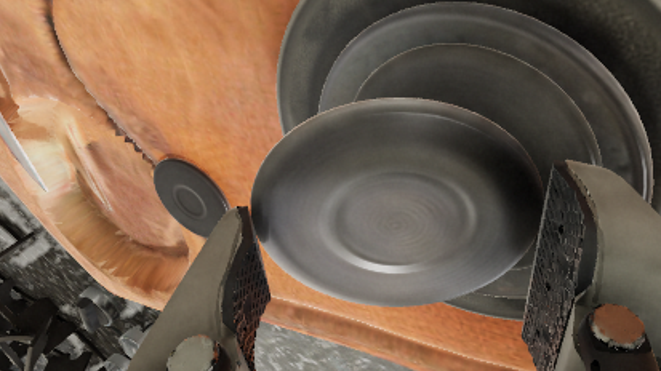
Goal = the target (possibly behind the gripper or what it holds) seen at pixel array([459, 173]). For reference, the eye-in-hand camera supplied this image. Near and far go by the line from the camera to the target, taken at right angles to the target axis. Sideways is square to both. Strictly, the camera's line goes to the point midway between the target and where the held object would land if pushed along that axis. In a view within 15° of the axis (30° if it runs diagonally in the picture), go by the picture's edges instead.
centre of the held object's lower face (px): [397, 216]
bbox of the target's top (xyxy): [345, 50, 597, 273]
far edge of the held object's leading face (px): [353, 295]
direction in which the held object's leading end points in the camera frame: [0.00, -0.63, 0.78]
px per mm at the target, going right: 3.5
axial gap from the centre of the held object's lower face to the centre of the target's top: 21.5 mm

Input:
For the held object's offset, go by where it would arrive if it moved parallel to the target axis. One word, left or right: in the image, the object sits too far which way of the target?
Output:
left

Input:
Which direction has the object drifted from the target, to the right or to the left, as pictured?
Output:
It has drifted to the left.

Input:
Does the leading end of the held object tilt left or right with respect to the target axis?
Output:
left

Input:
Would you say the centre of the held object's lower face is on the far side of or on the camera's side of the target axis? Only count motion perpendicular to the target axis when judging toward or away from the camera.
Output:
far side
